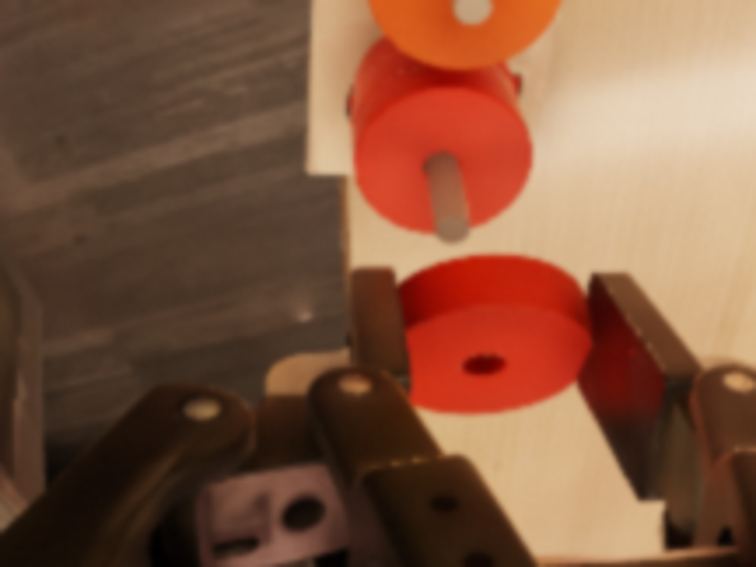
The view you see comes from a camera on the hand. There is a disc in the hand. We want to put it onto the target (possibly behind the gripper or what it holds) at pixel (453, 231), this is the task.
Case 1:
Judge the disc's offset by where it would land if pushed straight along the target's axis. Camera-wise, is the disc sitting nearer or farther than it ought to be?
farther

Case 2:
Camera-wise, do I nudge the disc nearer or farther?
nearer

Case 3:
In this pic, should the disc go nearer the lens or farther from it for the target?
Nearer

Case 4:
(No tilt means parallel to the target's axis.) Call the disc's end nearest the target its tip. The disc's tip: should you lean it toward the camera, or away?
away

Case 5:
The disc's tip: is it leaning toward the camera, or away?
toward

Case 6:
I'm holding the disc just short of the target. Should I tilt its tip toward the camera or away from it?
Away from the camera.

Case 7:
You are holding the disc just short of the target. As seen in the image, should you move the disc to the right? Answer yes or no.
No

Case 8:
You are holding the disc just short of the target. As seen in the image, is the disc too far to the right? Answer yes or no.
Yes

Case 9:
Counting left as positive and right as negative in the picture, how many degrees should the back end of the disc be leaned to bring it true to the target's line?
-3°
